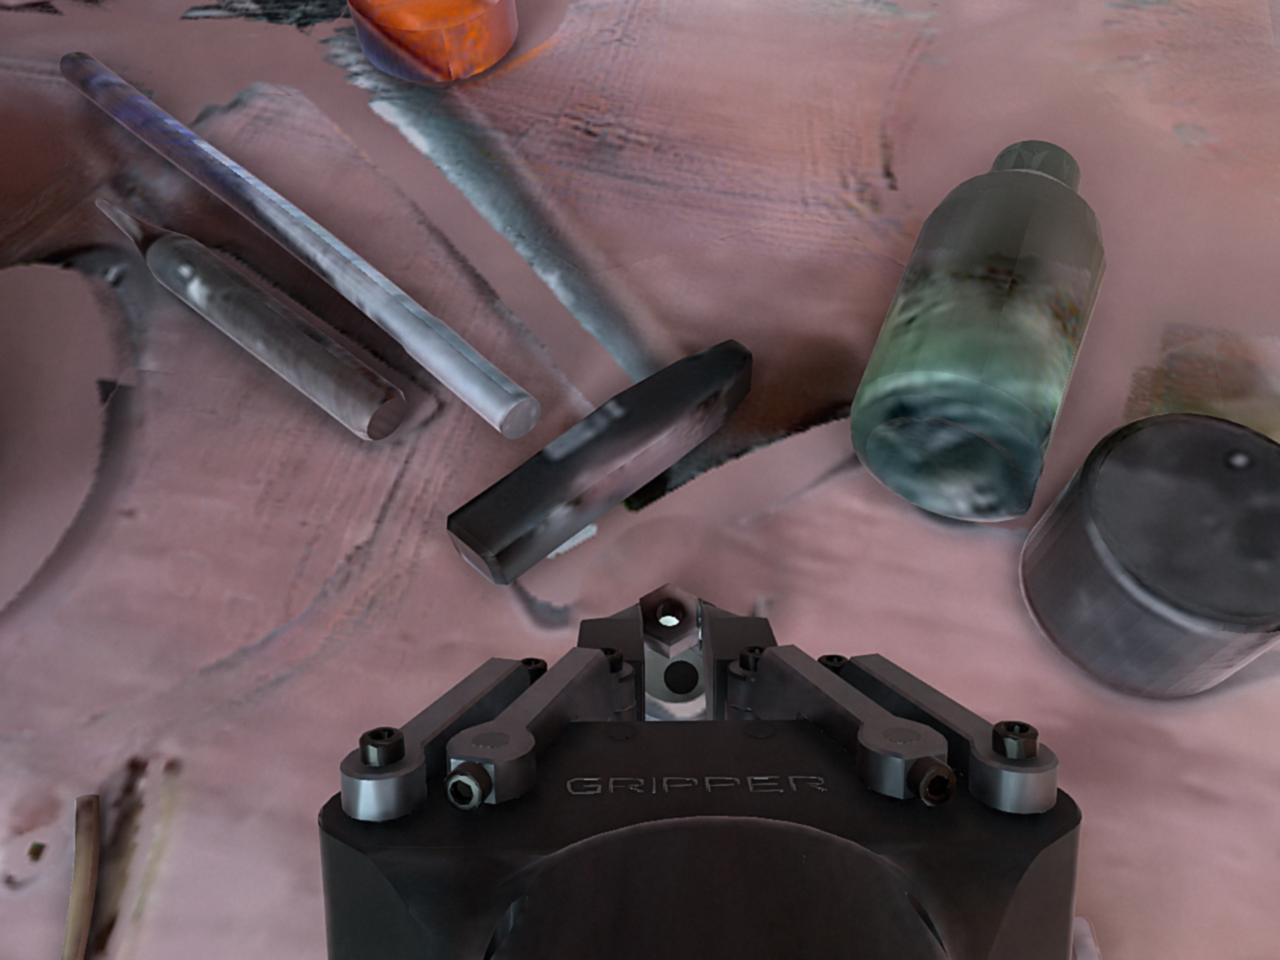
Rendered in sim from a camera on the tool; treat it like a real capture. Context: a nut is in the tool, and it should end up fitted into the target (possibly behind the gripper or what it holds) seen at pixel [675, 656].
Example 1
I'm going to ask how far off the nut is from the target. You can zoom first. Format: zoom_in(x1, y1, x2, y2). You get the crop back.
zoom_in(590, 550, 780, 740)
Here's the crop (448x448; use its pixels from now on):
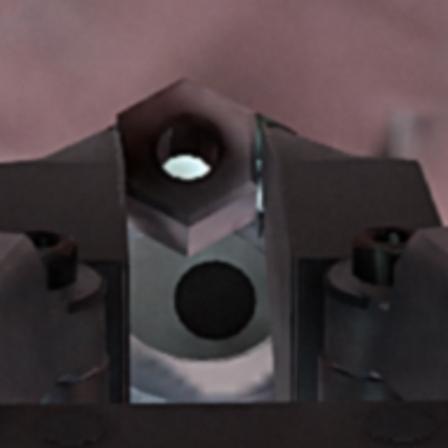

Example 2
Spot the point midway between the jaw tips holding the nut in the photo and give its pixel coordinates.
(184, 140)

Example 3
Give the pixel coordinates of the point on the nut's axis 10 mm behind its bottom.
(187, 147)

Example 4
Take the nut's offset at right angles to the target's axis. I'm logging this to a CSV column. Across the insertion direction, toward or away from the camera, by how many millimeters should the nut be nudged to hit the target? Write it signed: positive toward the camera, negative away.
-3.1

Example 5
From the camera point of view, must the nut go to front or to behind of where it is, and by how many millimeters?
To behind, 3.1 mm

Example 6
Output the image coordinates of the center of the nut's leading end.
(185, 185)

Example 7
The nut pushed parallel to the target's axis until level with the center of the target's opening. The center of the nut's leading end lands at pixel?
(182, 277)
